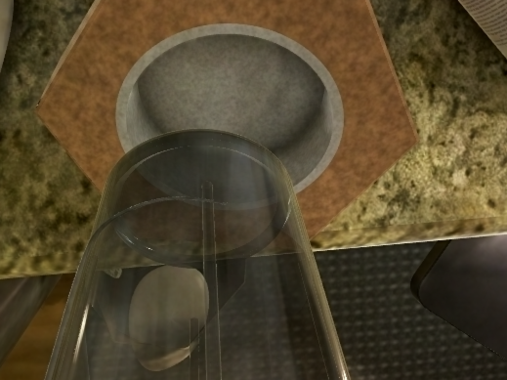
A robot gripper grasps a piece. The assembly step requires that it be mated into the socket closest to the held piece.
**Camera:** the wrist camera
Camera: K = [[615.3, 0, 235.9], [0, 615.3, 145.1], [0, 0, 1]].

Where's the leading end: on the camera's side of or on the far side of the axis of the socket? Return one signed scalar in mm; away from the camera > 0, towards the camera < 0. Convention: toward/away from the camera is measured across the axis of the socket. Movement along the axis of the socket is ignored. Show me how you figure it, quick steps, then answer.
Leading end at [199, 197], socket at [229, 127]
Gap along the axis ≈ 18.0 mm
Pushed straight in, it lands at [202, 167]
Its miss has a component of 41.8 px away from the camera
Scale that way ≈ 2.01 px/mm
Offset = 41.8 / 2.01 = 20.8 mm
Answer: +20.8
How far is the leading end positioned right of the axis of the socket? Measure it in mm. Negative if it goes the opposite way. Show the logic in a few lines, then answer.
Leading end at [199, 197], socket at [229, 127]
Gap along the axis ≈ 18.0 mm
Pushed straight in, it lands at [202, 167]
Its miss has a component of 24.8 px left
Scale that way ≈ 2.53 px/mm
Offset = 24.8 / 2.53 = 9.8 mm
Answer: -9.8
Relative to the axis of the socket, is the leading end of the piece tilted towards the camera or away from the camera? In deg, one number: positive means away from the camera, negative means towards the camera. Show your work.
If it were straight, the piece would be seen about 42° from end-on
It's seen about 45° from end-on
Its rear end leans 45 - 42 = 3° away from the camera, so its leading end points towards the camera
Answer: -3
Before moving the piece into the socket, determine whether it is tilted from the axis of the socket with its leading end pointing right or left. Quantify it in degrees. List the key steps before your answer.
Leading end at [199, 197]
50 mm back along its center line: [200, 309]
If it were straight, that would be at [189, 303]
The difference has a component of 11.2 px right
At about 3.14 px/mm, that's 11.2 / 3.14 = 3.6 mm
Its rear end leans asin(3.6 / 50) = 4° that way, so its leading end points left
Answer: Left, 4 deg
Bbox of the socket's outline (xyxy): [126, 34, 332, 203]
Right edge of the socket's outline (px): [332, 134]
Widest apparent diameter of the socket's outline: 207 px
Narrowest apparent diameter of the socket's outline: 169 px
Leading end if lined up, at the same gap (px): [228, 156]
